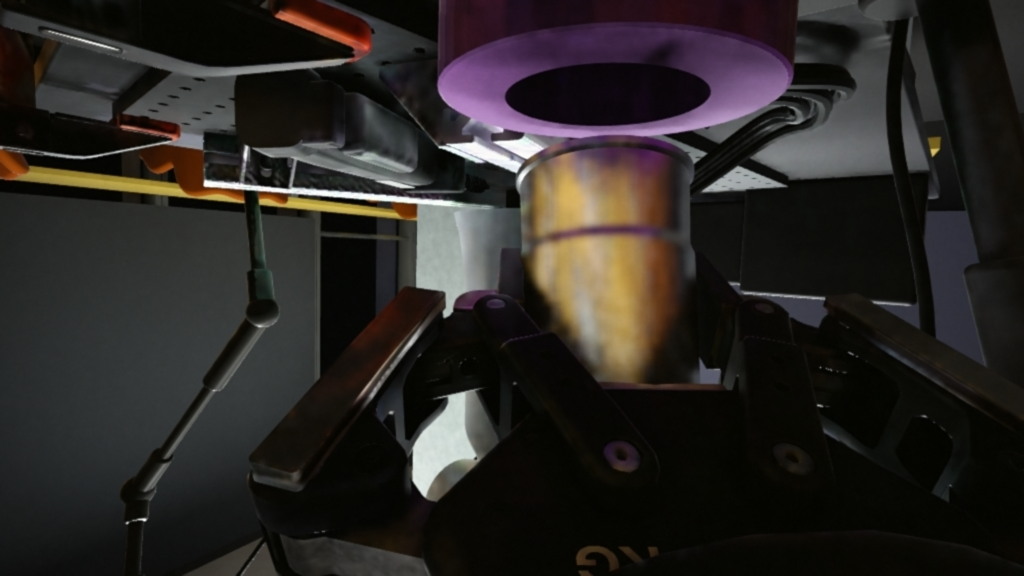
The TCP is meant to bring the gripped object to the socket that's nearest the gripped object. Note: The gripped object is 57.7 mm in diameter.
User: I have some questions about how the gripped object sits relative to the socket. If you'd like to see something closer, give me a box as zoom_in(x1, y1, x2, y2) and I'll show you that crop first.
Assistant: zoom_in(310, 0, 870, 560)
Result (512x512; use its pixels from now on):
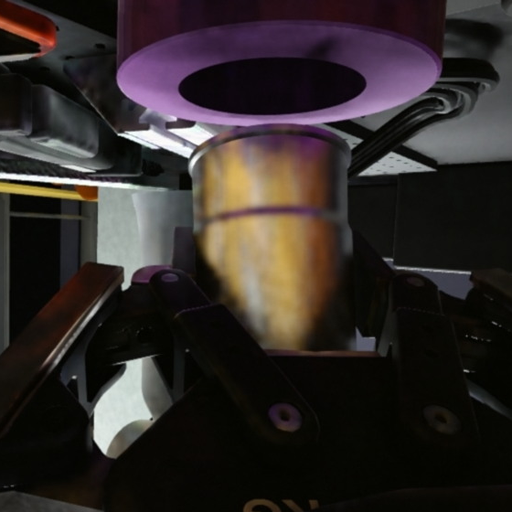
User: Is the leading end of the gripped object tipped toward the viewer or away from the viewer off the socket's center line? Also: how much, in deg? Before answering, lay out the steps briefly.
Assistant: If it were straight, the gripped object would be seen about 82° from end-on
It's seen about 65° from end-on
Its rear end leans 82 - 65 = 17° toward the viewer, so its leading end points away from the viewer
Answer: 17 deg away
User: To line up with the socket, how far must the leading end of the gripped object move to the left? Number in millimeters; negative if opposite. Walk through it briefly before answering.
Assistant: Leading end at (267, 164), socket at (268, 92)
Gap along the axis ≈ 20.3 mm
Pushed straight in, it lands at (269, 107)
Its miss has a component of 1.4 px to the right
Scale that way ≈ 2.97 px/mm
Offset = 1.4 / 2.97 = 0.5 mm
Answer: 0.5
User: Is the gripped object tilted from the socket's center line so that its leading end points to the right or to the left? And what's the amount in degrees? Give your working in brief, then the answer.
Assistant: Leading end at (267, 164)
50 mm back along its center line: (270, 300)
If it were straight, that would be at (261, 299)
The difference has a component of 8.6 px to the right
At about 2.85 px/mm, that's 8.6 / 2.85 = 3.0 mm
Its rear end leans asin(3.0 / 50) = 3° that way, so its leading end points to the left
Answer: 3 deg left
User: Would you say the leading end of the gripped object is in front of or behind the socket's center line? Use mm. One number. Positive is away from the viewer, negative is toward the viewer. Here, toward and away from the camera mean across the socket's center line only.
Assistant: 18.1
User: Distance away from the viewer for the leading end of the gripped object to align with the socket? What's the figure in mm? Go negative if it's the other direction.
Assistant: -18.1
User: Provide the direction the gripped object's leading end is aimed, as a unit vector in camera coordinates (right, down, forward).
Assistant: [0.02, -0.98, 0.22]
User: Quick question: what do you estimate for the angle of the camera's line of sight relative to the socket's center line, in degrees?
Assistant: 73
